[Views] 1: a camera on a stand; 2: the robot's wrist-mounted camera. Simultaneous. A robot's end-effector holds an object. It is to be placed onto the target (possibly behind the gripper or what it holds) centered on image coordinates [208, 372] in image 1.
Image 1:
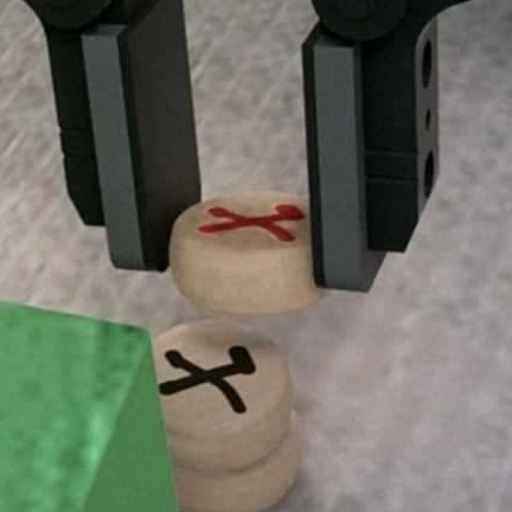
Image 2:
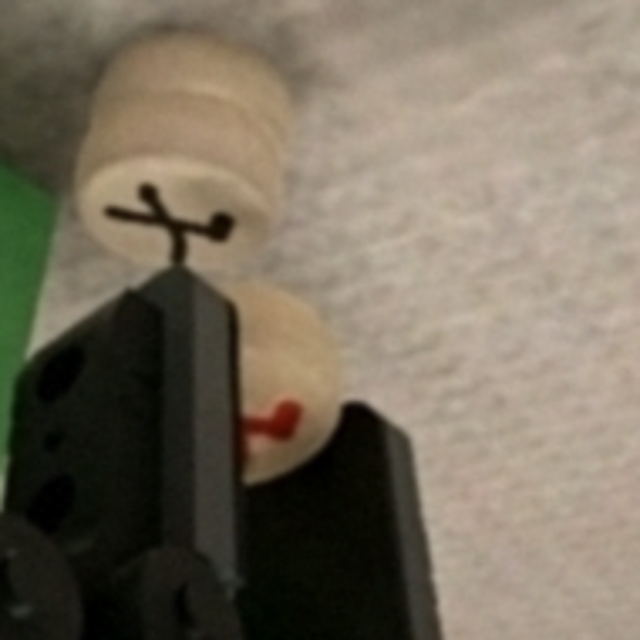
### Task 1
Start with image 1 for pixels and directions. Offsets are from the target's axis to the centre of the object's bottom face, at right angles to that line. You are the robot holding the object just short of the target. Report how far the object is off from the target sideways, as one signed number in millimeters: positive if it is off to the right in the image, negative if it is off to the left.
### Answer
+8.1 mm
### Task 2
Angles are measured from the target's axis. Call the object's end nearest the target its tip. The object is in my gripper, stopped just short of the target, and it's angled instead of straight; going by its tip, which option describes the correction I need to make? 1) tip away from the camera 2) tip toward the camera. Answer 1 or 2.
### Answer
1
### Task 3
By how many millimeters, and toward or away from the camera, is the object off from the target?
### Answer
1.6 mm away from the camera.
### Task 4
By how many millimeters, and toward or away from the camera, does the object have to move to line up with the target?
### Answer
1.6 mm toward the camera.
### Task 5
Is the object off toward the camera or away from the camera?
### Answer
away from the camera
